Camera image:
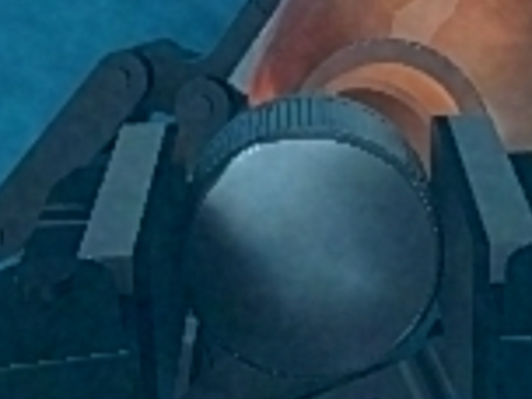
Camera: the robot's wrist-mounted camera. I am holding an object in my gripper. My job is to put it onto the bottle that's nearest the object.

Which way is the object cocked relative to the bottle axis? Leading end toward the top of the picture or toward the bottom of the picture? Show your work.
Leading end at (310, 212)
10 mm back along its center line: (311, 238)
If it were straight, that would be at (287, 232)
The difference has a component of 5.4 px toward the bottom of the picture
At about 8.49 px/mm, that's 5.4 / 8.49 = 0.6 mm
Its back end leans asin(0.6 / 10) = 3° that way, so its leading end points toward the top of the picture
Answer: up

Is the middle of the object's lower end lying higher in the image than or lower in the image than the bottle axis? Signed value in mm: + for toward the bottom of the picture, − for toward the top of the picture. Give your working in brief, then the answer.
Leading end at (310, 212), bottle at (362, 164)
Gap along the axis ≈ 29.2 mm
Pushed straight on, it lands at (363, 164)
Its miss has a component of 0.5 px toward the top of the picture
Scale that way ≈ 6.9 px/mm
Offset = 0.5 / 6.9 = 0.1 mm
Answer: -0.1

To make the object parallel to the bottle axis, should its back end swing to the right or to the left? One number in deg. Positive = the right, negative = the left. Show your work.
Leading end at (310, 212)
10 mm back along its center line: (311, 238)
If it were straight, that would be at (287, 232)
The difference has a component of 22.5 px to the right
At about 8.41 px/mm, that's 22.5 / 8.41 = 2.7 mm
Its back end leans asin(2.7 / 10) = 16° that way, so its leading end points to the left
Answer: -16

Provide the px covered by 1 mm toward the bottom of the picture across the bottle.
6.9

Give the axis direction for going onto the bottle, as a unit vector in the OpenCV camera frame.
[0.21, -0.12, 0.97]
